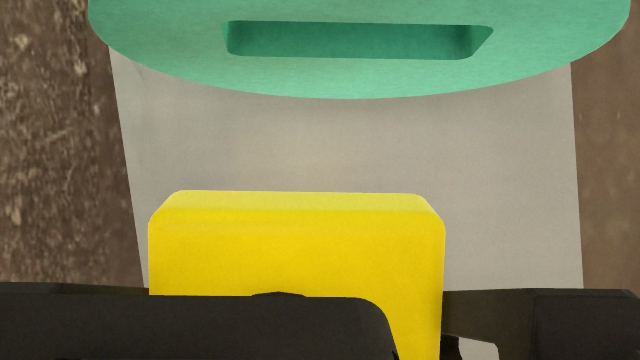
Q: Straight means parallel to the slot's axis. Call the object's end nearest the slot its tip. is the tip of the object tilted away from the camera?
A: no
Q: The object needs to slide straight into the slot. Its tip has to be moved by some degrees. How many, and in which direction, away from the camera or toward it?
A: 17 degrees, away from the camera.
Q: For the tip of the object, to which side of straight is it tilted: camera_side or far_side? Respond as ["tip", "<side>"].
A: ["tip", "camera_side"]
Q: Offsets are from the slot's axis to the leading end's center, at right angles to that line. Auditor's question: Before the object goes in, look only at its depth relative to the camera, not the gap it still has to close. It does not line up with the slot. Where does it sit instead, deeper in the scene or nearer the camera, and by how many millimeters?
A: Nearer the camera, 12.5 mm
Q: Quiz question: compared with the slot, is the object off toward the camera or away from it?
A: Toward it
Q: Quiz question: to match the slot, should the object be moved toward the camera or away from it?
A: Away from it
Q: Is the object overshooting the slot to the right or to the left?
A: left
